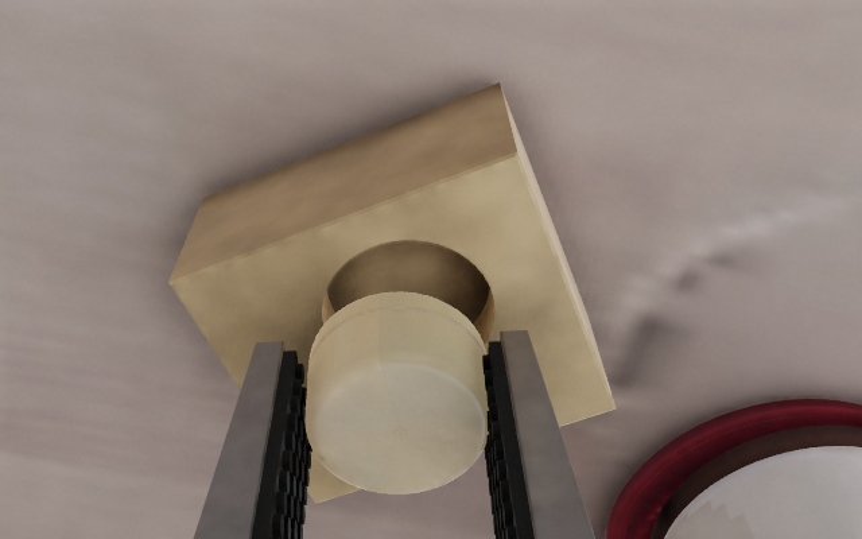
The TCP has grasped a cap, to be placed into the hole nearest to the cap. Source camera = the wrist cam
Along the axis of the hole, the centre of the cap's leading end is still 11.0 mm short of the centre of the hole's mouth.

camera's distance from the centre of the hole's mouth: 16.3 cm
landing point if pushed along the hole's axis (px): [398, 326]
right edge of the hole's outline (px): [495, 315]
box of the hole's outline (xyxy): [322, 240, 495, 383]
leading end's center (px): [398, 364]
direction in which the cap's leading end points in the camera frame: [-0.03, -0.52, 0.85]
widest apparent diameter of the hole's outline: 173 px
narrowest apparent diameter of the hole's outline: 142 px
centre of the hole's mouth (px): [408, 315]
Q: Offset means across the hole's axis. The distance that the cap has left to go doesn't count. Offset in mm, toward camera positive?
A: -2 mm
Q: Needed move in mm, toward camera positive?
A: 2 mm
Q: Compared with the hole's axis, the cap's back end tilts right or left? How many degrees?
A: 0.3° right
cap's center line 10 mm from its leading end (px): [398, 402]
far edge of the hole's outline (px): [408, 383]
